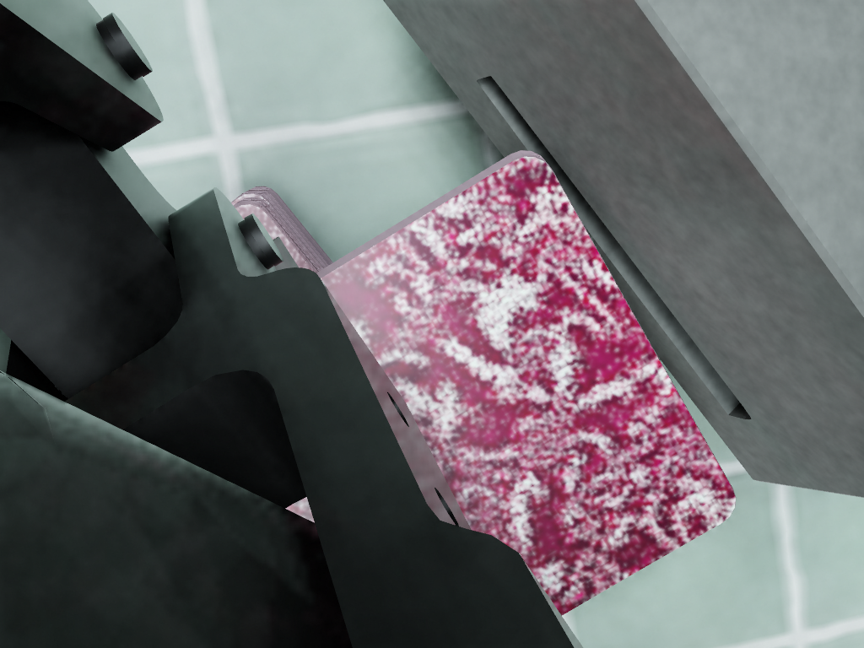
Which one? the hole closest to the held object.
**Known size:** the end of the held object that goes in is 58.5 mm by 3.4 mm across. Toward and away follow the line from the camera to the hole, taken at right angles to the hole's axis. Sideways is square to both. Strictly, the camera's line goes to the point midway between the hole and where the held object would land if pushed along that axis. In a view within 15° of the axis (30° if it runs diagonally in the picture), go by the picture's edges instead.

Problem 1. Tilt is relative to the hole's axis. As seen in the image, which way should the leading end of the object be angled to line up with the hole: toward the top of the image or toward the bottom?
top
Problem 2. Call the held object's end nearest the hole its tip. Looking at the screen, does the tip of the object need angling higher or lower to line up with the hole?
Higher
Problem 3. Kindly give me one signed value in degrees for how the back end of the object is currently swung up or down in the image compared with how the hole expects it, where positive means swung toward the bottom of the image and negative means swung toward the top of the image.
-12°
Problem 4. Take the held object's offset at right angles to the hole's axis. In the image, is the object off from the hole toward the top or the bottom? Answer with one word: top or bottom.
bottom
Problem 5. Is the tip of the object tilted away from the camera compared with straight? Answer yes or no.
no
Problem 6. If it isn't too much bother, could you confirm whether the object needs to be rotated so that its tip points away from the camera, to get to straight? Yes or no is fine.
Yes
